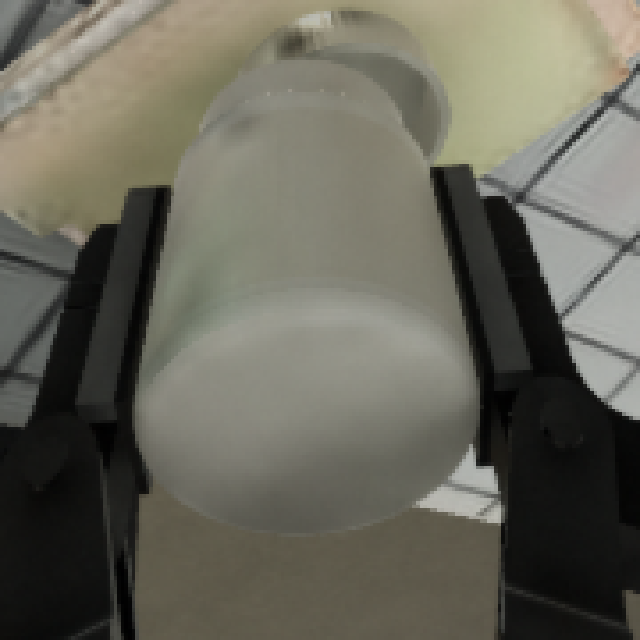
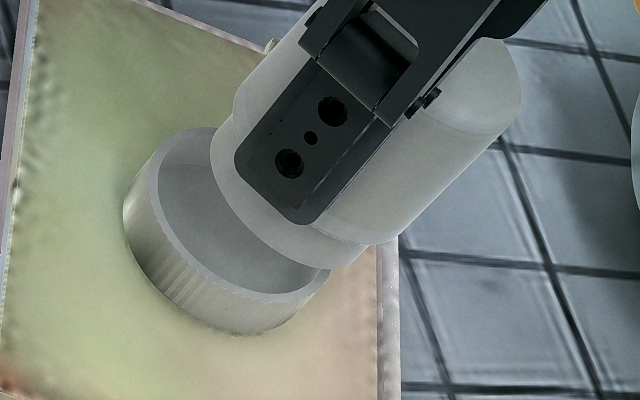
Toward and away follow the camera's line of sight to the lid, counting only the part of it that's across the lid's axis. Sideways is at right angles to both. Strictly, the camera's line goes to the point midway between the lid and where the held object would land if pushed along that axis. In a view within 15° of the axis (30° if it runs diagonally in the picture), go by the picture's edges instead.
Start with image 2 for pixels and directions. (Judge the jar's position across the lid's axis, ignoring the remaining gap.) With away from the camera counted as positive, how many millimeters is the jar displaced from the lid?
9.4 mm
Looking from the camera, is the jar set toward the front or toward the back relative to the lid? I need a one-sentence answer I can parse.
It is set toward the back.
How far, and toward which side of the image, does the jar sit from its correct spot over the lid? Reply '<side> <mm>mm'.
right 4.5mm
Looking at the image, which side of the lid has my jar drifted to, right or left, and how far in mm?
Right, 4.5 mm
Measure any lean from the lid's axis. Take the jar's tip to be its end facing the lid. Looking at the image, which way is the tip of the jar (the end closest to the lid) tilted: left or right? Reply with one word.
left
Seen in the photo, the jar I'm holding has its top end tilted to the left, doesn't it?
No
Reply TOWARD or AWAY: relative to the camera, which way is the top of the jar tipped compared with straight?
AWAY
